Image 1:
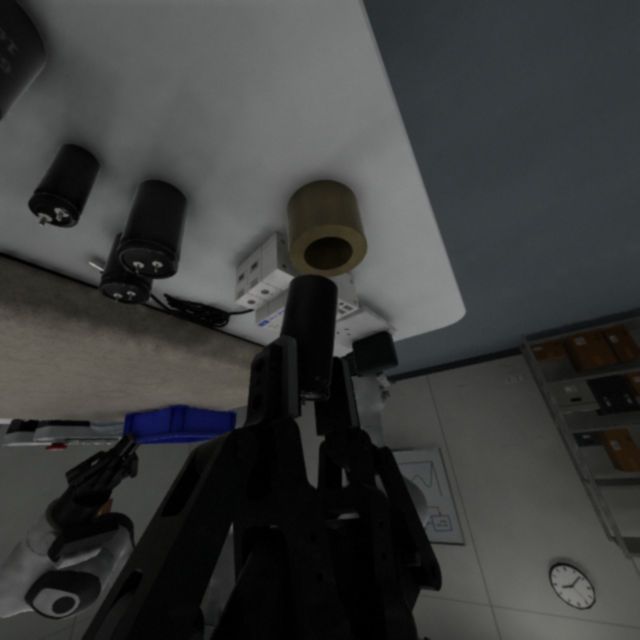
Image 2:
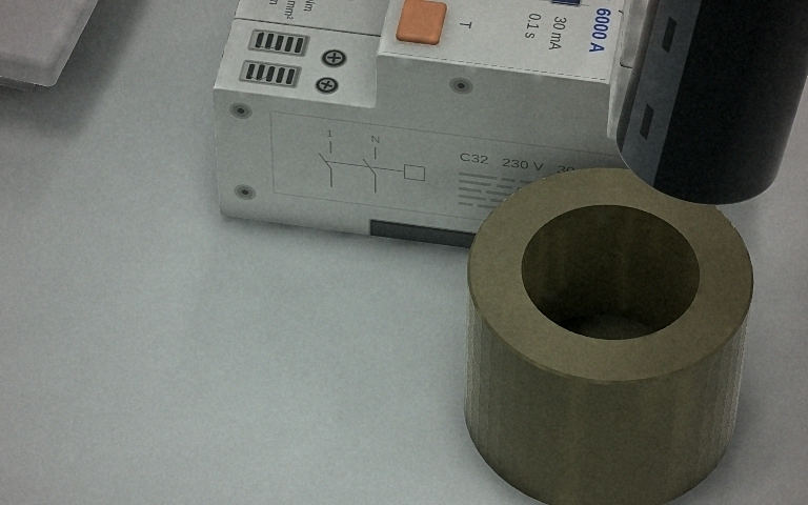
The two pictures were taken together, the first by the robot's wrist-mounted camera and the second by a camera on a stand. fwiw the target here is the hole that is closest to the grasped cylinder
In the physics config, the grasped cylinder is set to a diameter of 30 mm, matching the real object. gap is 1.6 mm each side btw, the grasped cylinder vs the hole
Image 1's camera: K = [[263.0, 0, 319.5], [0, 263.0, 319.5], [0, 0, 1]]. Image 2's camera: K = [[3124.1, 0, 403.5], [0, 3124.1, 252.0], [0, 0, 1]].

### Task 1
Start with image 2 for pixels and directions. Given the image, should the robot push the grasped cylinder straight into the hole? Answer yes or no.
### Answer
No. Swing the grasped cylinder's back end 7 degrees to the left and 9 degrees nearer to the camera, pivoting on its leading end. Move the grasped cylinder 13.6 mm to the left and 3.4 mm nearer to the camera. Then guide it straight in.

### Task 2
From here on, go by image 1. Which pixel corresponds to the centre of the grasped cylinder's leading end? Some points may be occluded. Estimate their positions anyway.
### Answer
[313, 287]

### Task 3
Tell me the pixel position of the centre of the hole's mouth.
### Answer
[328, 254]

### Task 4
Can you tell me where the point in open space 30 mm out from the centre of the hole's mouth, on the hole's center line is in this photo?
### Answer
[333, 291]

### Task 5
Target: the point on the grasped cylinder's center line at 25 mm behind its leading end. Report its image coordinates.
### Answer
[308, 325]

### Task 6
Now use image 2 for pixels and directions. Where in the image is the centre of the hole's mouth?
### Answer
[610, 271]

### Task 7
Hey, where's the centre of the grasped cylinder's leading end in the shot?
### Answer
[696, 154]

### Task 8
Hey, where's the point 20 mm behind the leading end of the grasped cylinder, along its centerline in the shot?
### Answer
[720, 66]

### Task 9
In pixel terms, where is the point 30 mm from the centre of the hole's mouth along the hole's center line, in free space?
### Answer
[619, 161]

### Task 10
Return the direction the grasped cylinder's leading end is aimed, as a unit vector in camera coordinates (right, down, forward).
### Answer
[-0.15, 0.75, 0.65]

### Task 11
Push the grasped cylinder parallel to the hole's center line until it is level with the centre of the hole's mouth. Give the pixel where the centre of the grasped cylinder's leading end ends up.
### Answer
[684, 264]

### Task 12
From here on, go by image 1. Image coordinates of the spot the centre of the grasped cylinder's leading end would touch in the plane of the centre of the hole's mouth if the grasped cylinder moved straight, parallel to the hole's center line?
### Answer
[309, 249]

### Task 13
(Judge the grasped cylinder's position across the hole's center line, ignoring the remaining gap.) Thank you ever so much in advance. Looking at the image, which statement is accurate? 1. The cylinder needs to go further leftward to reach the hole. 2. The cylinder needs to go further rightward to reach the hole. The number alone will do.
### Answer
2

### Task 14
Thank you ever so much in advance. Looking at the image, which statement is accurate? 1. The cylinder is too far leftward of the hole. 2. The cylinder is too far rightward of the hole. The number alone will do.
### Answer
1
